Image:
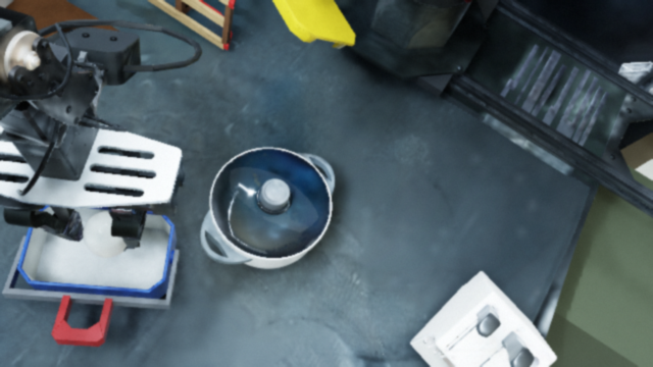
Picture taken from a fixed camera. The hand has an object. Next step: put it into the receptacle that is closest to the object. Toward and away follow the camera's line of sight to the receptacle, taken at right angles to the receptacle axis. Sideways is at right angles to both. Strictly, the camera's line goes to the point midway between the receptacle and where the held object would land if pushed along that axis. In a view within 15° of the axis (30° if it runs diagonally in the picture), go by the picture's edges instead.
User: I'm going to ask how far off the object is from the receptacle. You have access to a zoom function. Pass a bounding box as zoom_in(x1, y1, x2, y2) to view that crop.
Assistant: zoom_in(0, 47, 320, 367)
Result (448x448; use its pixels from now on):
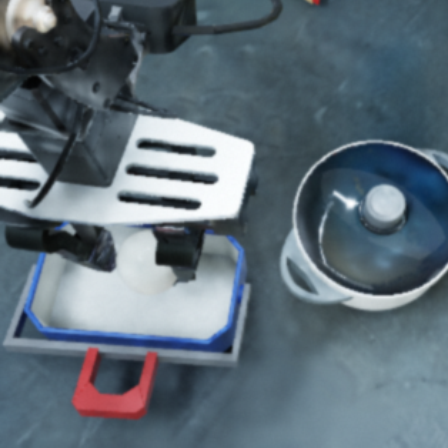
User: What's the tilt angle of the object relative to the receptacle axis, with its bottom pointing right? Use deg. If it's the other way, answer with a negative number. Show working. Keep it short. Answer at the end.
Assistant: Bottom at (153, 265)
20 mm back along its center line: (144, 255)
If it were straight, that would be at (148, 254)
The difference has a component of 3.7 px left
At about 1.8 px/mm, that's 3.7 / 1.8 = 2.1 mm
Its top leans asin(2.1 / 20) = 6° that way, so its bottom points right
Answer: 6
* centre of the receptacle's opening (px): (138, 278)
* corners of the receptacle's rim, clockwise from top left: (54, 217), (242, 236), (224, 341), (24, 325)
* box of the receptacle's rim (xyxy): [24, 217, 242, 341]
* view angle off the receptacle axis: 21°
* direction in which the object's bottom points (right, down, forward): [-0.08, 0.41, 0.91]
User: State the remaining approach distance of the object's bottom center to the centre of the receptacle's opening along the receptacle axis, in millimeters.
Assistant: Can't tell exactly at this size: roughly 0 to 47 mm. A closer look would settle it.
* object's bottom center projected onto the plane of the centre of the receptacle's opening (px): (157, 272)
